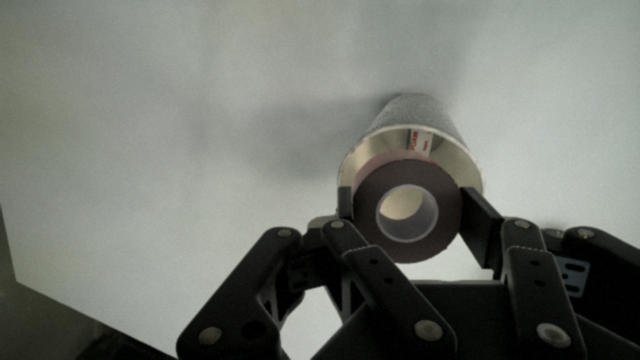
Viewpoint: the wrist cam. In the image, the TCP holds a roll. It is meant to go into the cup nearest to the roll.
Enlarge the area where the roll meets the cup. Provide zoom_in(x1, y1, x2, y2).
zoom_in(220, 0, 520, 300)
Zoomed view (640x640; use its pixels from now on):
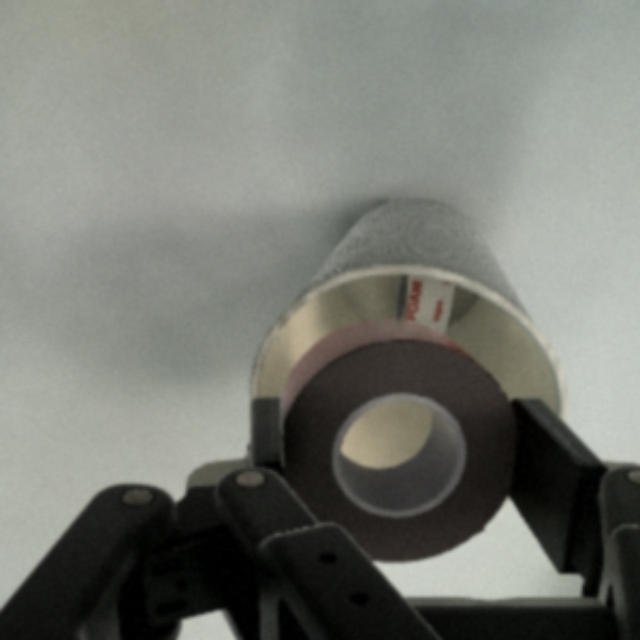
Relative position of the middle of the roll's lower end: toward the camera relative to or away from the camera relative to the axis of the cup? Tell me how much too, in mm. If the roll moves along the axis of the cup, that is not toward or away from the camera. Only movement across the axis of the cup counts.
Toward, 10.2 mm
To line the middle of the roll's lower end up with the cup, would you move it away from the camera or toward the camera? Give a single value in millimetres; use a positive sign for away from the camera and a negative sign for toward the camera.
10.2
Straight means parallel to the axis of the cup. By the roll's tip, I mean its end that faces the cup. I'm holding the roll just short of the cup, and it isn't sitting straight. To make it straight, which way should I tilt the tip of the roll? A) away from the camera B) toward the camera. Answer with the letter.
B
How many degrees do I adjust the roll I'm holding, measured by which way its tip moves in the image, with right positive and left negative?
11.3°
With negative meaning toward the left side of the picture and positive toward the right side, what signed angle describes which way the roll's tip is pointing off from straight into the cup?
-11.3°
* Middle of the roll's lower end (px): (381, 421)
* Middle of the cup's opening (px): (399, 410)
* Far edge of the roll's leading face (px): (375, 518)
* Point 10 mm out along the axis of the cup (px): (398, 427)
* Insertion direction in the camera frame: [0.26, -0.44, 0.86]
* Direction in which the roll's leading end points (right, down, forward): [0.06, -0.26, 0.96]
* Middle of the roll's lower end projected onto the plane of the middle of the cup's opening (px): (387, 377)
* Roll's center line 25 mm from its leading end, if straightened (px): (374, 476)
